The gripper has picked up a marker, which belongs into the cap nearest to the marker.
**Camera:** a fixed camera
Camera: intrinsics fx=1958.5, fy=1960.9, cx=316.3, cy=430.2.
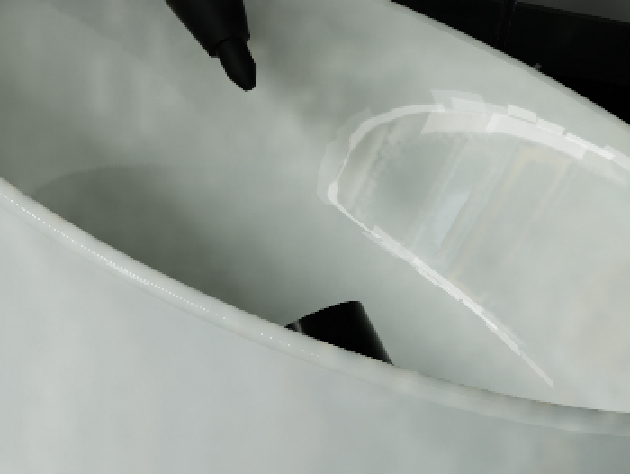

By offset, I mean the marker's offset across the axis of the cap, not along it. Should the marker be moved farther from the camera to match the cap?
Yes

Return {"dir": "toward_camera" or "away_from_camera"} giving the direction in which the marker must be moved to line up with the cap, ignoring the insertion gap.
{"dir": "away_from_camera"}

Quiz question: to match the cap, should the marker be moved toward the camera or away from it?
Away from it

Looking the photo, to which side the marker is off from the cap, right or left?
Right
